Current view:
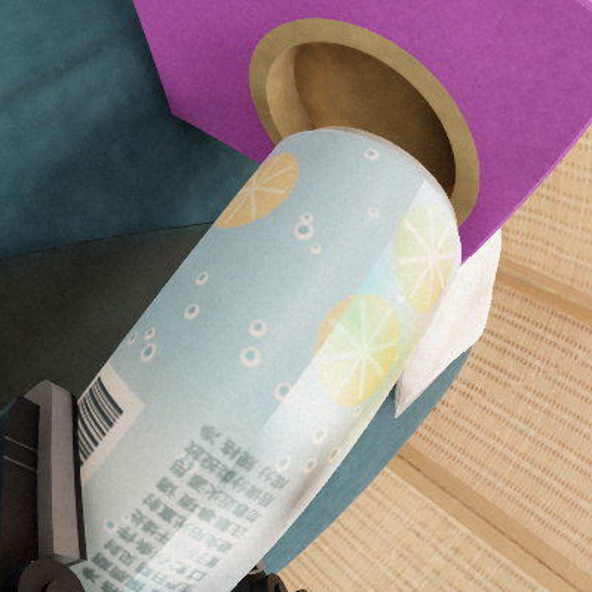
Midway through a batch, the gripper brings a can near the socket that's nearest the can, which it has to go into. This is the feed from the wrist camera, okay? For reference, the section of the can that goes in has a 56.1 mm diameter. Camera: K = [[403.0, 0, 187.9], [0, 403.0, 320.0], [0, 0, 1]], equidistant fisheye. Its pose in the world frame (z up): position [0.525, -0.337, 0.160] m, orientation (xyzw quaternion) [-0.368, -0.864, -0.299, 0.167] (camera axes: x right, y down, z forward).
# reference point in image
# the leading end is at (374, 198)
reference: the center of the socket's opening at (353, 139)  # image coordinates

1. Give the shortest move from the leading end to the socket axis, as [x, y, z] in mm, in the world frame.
[0.0, -9.3, -10.9]

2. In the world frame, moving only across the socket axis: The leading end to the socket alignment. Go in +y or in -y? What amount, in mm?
-y, 9.3 mm

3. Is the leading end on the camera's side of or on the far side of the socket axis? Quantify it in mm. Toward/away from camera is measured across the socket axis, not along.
camera's side, 1.2 mm

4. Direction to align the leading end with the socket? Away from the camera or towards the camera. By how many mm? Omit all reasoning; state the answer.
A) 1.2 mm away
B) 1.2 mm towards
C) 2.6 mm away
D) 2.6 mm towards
A

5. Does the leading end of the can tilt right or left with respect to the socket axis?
left

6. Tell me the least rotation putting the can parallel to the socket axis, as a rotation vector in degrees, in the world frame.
[0, 2, -4]

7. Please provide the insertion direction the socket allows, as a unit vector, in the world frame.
[-1.00, 0.00, 0.00]

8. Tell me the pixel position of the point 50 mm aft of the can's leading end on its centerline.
(264, 353)

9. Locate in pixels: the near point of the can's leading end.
(418, 156)

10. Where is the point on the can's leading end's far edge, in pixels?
(343, 226)

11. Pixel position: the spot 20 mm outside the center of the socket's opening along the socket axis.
(314, 183)

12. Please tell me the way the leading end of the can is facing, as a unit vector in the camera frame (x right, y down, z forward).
[0.62, -0.79, 0.06]

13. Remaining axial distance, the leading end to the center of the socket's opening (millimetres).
11.6 mm

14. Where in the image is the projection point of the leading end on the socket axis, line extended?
(331, 164)

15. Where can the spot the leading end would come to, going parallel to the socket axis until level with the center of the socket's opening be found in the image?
(394, 172)

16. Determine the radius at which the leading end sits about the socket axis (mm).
14.3 mm
